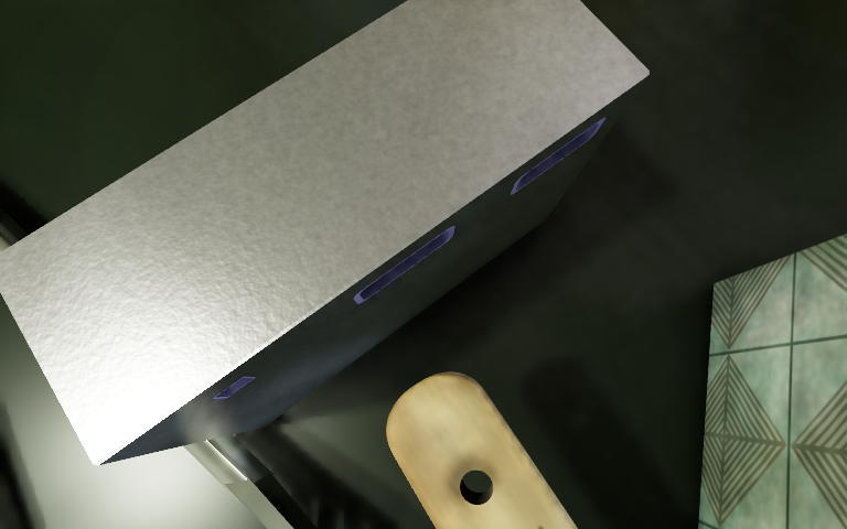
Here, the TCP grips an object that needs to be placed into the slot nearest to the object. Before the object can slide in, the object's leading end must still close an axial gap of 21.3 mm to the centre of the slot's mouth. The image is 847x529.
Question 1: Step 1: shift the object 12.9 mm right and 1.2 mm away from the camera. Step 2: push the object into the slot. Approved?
No. Tilt the object's tail end 3° right, pivoting on its leading end. Turn it 10° clockwise, as seen from its tail end. Then make that move, and push it straight in.
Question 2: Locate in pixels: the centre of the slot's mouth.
(405, 265)
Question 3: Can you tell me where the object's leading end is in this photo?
(415, 384)
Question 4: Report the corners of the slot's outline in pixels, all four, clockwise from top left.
(358, 293), (449, 228), (447, 240), (363, 300)
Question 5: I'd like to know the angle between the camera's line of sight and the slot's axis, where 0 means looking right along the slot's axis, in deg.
77
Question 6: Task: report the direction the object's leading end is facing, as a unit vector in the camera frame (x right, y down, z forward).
[-0.55, -0.81, 0.19]
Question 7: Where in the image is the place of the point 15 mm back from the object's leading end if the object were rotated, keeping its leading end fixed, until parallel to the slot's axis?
(461, 447)
